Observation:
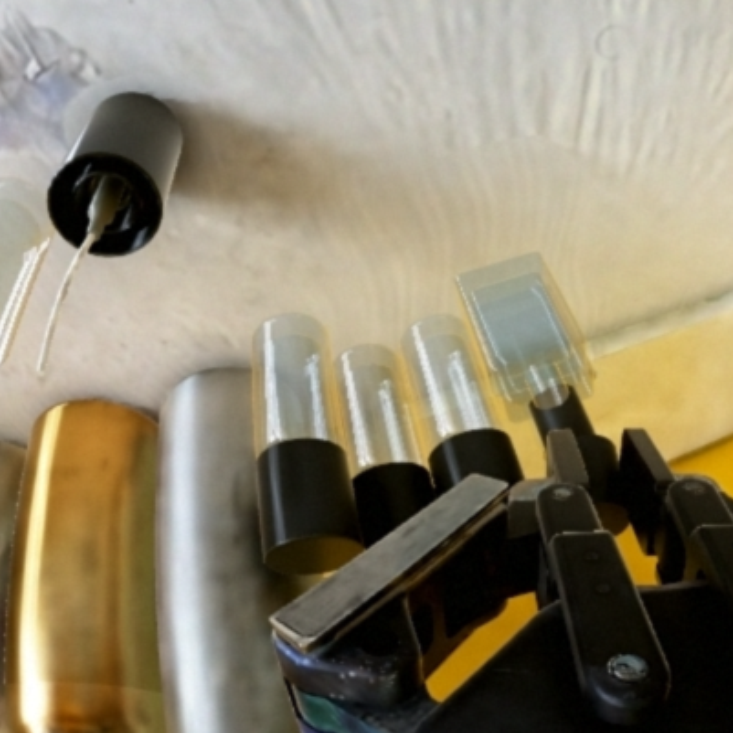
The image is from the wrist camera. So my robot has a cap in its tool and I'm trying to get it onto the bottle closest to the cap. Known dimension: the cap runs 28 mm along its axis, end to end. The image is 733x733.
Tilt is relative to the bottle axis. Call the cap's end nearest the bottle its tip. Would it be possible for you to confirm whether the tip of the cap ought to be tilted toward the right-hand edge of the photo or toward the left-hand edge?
It ought to be tilted toward the left-hand edge.
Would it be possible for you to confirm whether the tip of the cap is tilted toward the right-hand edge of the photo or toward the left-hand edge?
It is tilted toward the right-hand edge.
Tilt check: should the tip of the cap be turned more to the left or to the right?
left
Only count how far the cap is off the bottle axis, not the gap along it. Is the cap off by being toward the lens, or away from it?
Away from the lens, 3 mm.
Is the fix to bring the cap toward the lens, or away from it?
Toward the lens, 3 mm.
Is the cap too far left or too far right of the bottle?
right
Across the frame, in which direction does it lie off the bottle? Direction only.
right
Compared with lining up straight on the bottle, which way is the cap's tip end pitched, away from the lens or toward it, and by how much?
Away from the lens, 19°
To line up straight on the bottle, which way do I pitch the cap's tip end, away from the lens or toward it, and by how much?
Toward the lens, 19°
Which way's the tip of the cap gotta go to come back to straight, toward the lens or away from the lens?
Toward
